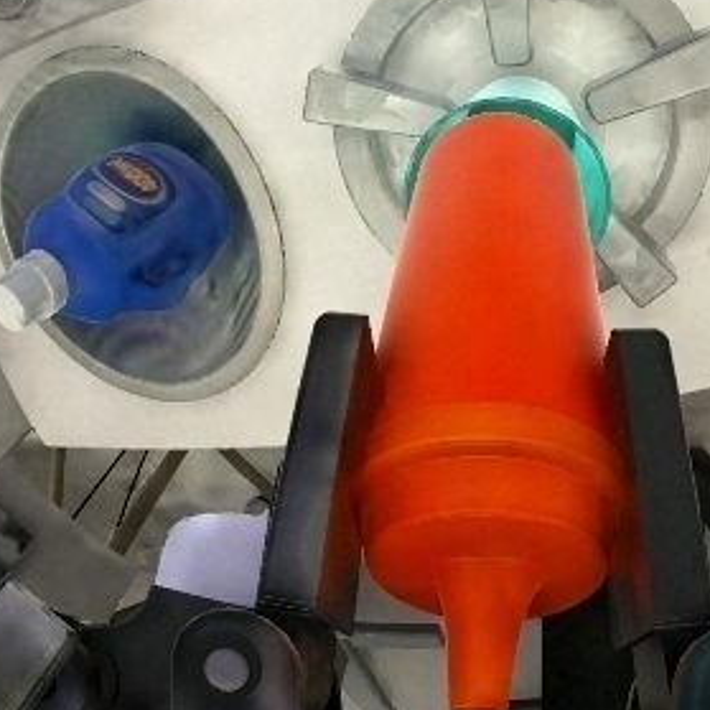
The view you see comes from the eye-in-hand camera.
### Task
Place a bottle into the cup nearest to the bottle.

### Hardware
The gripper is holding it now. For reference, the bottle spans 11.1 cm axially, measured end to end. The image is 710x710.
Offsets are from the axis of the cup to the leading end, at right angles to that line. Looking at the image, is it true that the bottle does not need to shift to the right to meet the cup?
No

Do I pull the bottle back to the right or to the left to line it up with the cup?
right

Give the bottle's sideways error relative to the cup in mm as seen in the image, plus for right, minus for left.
-2.5 mm

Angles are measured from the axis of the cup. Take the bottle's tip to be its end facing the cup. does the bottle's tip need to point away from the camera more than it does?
yes

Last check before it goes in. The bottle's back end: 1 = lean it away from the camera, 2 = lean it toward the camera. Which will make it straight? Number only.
2

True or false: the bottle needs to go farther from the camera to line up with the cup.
True

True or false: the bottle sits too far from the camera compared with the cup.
False

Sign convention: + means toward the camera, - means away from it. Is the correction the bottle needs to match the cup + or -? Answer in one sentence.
The correction is -.

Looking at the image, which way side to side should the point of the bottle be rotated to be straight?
Right

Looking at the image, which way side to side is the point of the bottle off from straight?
Left
